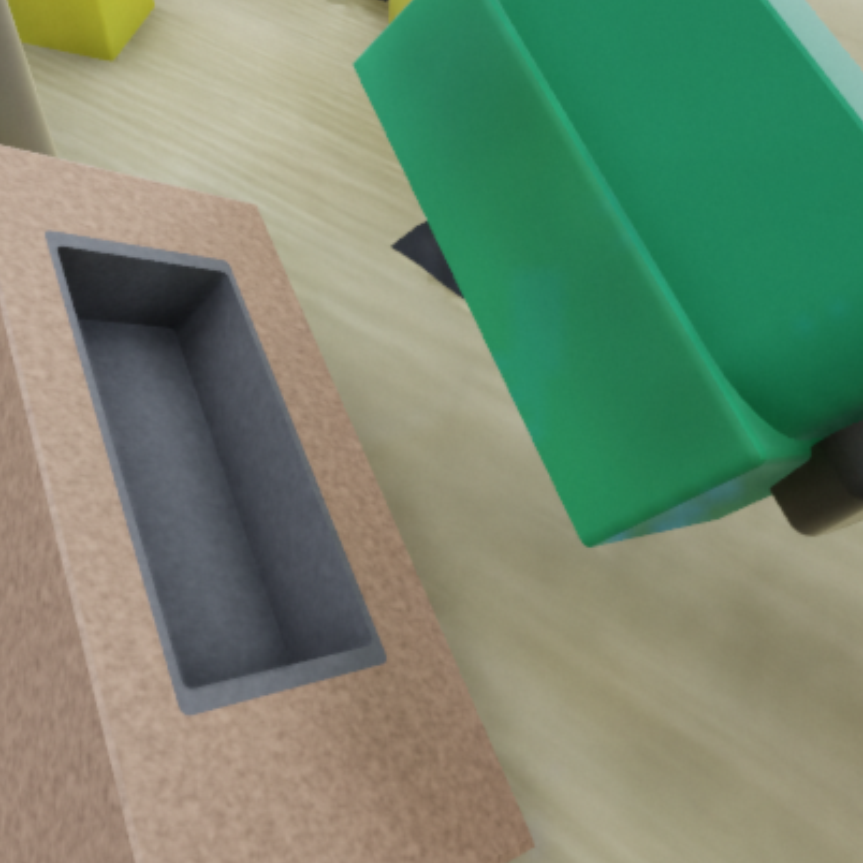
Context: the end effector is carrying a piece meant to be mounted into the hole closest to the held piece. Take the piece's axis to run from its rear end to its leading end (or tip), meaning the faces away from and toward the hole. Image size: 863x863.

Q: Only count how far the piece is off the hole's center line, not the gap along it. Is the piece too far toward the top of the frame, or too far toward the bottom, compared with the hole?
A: Too far toward the bottom
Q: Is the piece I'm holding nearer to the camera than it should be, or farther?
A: It's farther than it should be.
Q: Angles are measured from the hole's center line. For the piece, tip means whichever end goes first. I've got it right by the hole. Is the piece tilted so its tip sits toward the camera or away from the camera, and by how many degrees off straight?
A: Tip away from the camera, 3°
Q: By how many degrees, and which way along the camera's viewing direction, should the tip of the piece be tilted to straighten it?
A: 3° toward the camera
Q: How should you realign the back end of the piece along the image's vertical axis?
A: Tilt it up
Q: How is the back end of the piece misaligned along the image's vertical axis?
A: Tilted down
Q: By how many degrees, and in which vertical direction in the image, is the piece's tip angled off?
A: 2° up
